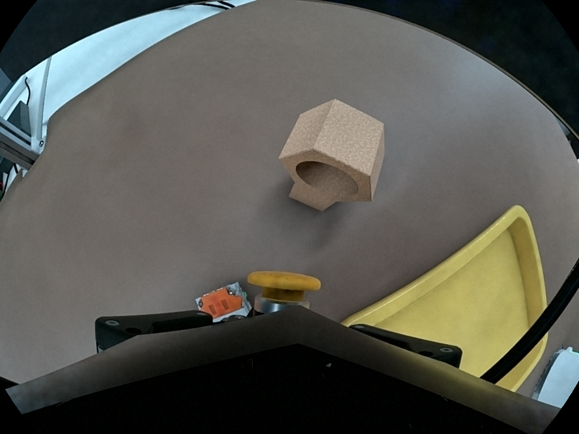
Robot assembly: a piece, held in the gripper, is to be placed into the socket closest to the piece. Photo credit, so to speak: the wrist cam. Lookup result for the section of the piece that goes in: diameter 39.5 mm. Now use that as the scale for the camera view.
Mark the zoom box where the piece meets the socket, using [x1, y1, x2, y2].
[150, 80, 430, 360]
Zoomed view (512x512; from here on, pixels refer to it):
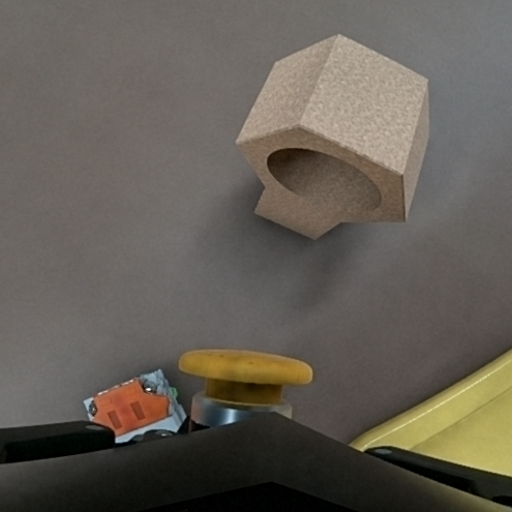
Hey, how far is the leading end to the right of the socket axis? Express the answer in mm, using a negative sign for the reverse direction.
-3
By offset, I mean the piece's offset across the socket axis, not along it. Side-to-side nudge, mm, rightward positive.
3 mm
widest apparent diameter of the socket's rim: 122 px
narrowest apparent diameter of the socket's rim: 51 px
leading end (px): (247,351)
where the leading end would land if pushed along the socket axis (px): (322,164)
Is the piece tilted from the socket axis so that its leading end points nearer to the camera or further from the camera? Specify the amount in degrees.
nearer, 1 degree
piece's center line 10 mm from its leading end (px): (244,384)
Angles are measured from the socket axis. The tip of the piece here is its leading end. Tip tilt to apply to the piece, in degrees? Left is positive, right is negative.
-17°
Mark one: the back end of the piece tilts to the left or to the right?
right
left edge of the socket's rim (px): (266,161)
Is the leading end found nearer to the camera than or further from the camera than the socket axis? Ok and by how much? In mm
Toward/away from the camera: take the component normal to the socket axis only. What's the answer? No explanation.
nearer, 14 mm
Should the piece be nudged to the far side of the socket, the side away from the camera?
Yes
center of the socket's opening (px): (323,183)
